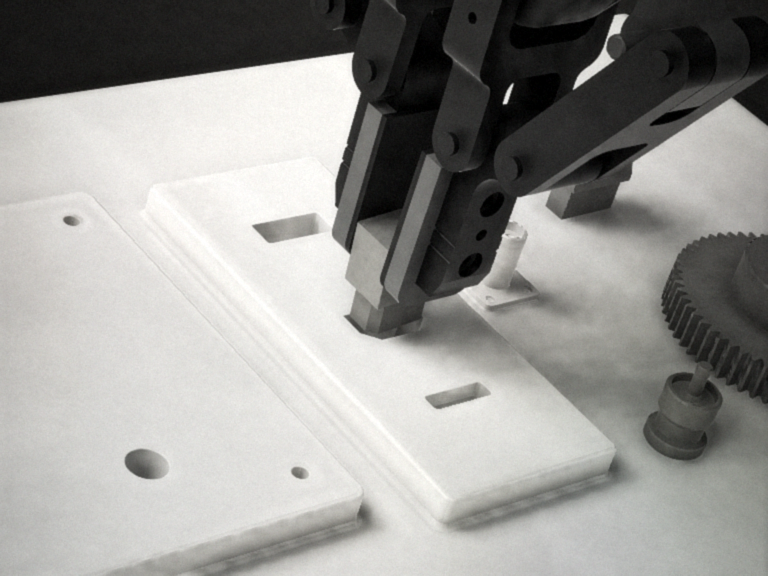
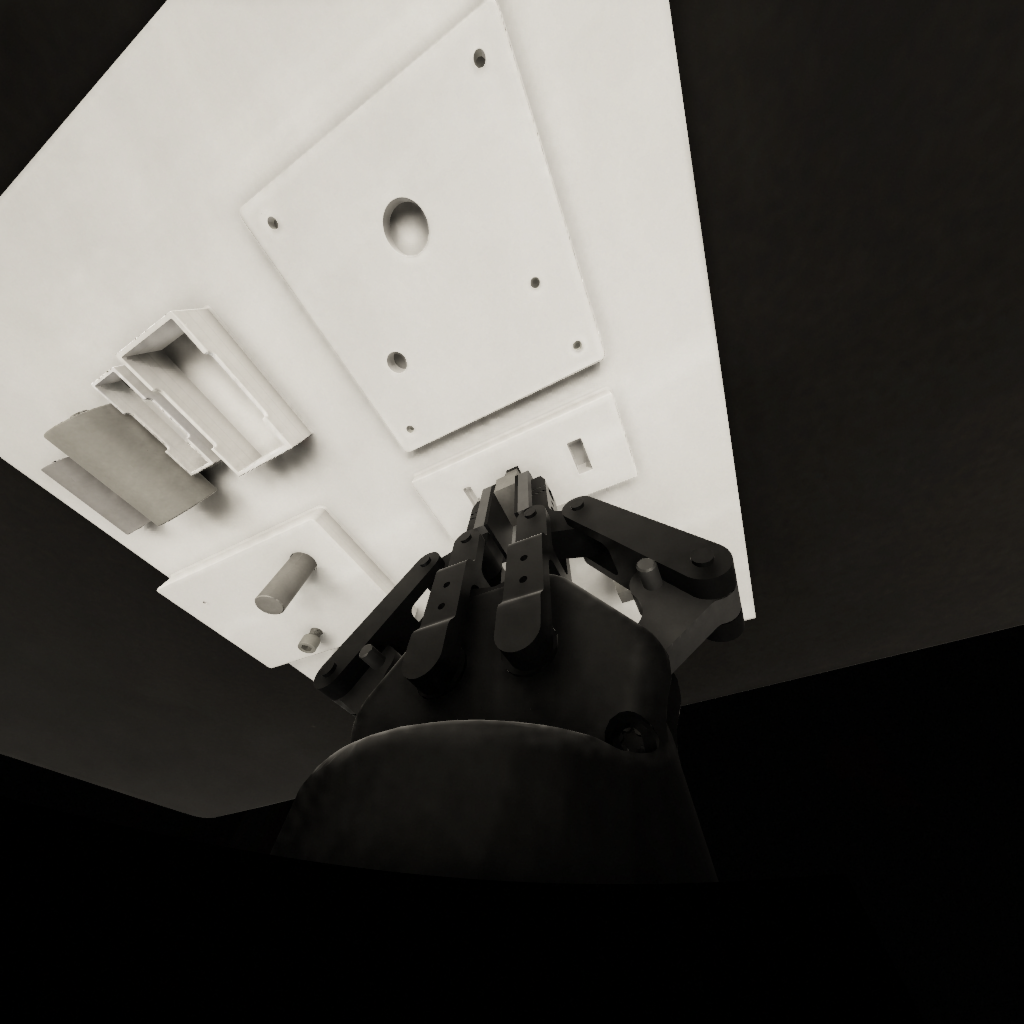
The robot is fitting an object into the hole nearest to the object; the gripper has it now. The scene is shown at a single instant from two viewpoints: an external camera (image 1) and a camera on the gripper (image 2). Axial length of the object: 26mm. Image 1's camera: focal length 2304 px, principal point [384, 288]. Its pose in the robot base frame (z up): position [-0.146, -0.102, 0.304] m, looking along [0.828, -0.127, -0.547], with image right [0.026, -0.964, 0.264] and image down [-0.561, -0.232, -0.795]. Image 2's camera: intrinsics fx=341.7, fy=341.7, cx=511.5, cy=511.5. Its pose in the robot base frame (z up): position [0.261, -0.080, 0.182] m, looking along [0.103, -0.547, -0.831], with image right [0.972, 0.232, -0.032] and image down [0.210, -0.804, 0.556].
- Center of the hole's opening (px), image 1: [388, 320]
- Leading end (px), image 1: [388, 315]
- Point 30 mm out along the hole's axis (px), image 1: [424, 212]
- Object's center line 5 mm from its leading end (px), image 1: [392, 298]
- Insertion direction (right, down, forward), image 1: [-0.26, 0.79, 0.55]
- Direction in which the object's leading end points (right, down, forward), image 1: [-0.19, 0.77, 0.61]
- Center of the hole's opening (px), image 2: [516, 483]
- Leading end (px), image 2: [517, 483]
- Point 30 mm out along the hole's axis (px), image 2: [515, 513]
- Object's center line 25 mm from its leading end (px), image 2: [513, 504]
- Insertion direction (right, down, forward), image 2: [0.03, -0.56, 0.83]
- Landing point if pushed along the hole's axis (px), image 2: [517, 482]
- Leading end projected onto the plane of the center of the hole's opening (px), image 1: [387, 320]

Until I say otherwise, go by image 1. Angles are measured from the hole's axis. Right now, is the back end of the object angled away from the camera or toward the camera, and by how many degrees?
Toward the camera, 4 degrees

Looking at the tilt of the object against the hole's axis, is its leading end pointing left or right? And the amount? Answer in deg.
Right, 3°

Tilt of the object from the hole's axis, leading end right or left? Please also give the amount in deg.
Right, 3°

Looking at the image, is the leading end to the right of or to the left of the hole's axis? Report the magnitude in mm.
0 mm

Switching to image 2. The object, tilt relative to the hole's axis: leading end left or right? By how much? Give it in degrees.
Right, 3°

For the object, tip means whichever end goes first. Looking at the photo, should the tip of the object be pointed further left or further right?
It should be pointed further left.
